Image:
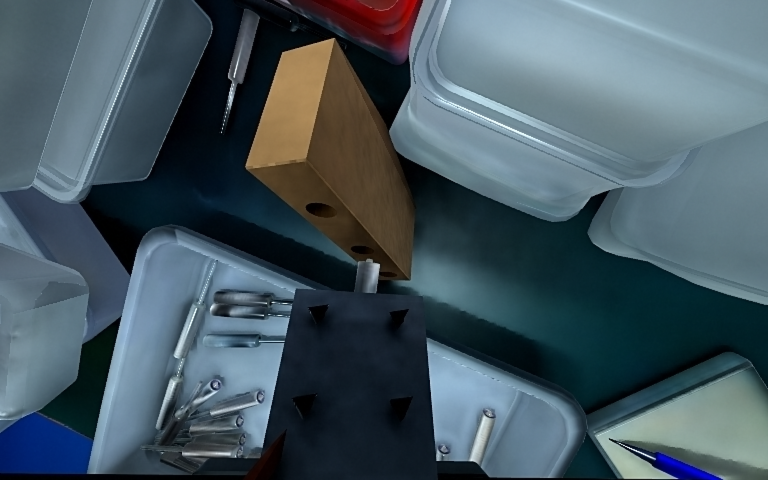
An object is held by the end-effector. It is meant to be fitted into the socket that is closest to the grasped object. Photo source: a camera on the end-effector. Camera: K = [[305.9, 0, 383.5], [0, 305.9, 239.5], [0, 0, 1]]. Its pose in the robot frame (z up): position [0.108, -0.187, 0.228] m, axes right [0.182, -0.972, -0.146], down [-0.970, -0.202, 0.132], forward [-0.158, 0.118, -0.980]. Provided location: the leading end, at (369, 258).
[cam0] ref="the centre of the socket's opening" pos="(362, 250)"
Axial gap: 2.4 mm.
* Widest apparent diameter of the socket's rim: 24 px
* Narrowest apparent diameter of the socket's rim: 8 px
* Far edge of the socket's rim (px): (362, 254)
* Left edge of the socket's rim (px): (350, 248)
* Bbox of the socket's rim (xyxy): [350, 245, 374, 254]
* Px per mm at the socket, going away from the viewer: 0.7
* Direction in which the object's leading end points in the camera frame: [0.13, -0.98, 0.13]
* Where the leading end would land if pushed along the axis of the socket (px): (370, 254)
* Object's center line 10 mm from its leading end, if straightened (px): (367, 278)
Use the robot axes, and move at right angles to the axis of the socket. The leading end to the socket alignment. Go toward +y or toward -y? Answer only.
+y
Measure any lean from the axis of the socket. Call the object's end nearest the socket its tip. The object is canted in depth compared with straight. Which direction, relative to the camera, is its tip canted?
Toward the camera
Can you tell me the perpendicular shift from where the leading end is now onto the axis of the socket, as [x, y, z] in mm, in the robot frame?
[2.1, 3.4, 4.4]
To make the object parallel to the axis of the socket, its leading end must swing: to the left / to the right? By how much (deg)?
Left, 0.6 degrees
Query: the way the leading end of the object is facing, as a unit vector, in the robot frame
[0.96, 0.09, -0.28]
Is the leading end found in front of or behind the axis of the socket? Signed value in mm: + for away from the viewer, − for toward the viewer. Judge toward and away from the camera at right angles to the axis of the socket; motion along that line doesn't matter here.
4.3
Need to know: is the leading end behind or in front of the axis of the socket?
Behind
